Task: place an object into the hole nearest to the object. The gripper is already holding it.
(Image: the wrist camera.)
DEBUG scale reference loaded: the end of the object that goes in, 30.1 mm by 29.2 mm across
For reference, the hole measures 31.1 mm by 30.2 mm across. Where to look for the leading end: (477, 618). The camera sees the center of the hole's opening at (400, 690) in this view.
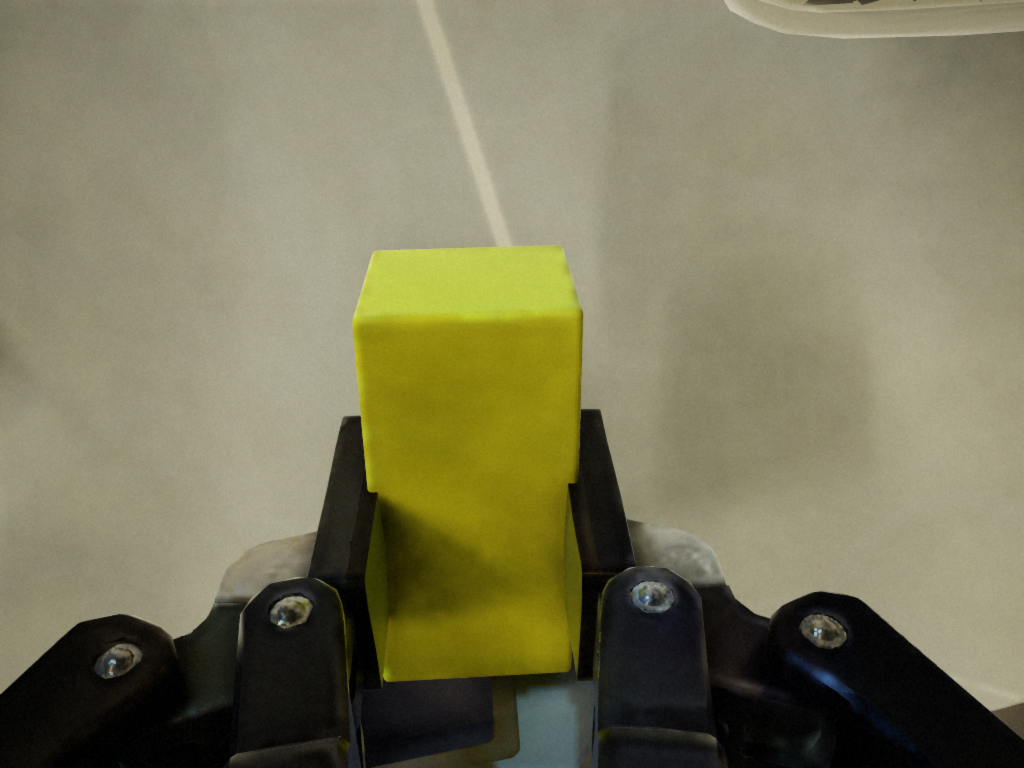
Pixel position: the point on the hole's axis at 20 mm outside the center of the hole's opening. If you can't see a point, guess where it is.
(368, 593)

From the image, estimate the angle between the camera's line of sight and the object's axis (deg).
50

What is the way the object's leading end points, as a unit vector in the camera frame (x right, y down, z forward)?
[0.01, 0.90, 0.43]

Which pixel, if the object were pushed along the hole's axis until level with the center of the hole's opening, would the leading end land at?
(483, 643)

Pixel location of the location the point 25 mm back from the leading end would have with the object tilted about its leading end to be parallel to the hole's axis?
(443, 493)

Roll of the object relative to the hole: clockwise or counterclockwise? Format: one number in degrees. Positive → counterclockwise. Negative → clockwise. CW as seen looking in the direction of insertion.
-1

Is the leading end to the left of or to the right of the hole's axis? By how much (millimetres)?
15.5 mm right

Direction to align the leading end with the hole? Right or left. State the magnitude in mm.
15.5 mm left

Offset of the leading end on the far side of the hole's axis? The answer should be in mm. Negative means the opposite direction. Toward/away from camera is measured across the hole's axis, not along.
+4.5

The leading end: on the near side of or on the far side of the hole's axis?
Far side

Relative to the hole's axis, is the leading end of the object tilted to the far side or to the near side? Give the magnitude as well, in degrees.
4 deg to the far side

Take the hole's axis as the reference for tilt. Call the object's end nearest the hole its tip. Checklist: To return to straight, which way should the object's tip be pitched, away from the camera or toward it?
The tip should be pitched 4° toward the camera.

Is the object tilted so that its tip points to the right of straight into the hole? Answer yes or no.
no

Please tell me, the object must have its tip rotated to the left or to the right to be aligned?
To the right.
